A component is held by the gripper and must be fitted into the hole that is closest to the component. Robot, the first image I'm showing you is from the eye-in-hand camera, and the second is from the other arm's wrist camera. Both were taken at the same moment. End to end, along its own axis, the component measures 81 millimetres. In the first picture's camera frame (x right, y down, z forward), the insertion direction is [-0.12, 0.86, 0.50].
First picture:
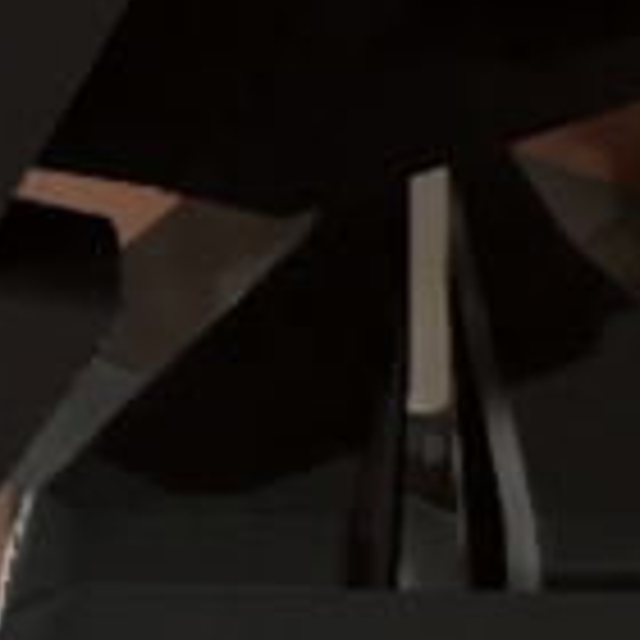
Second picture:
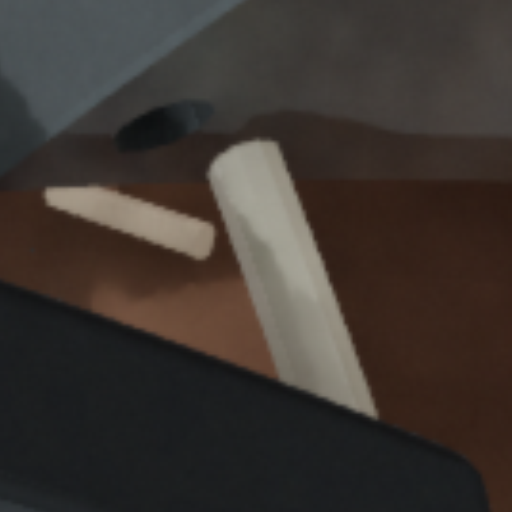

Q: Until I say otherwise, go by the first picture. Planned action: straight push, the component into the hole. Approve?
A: No. Tilt the component's back end 8° to the right and 3° away from the viewer, pivoting on its leading end. Shift the component 0.4 cm toward the viewer. Then slide it straight in.
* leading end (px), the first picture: [422, 402]
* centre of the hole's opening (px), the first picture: [413, 446]
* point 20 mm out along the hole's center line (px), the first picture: [445, 280]
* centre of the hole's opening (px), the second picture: [162, 126]
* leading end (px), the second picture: [242, 158]
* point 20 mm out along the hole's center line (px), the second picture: [278, 477]
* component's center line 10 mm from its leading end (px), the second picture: [301, 321]
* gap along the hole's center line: 0.3 cm
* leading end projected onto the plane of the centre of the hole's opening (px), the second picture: [227, 118]
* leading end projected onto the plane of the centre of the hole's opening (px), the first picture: [419, 421]
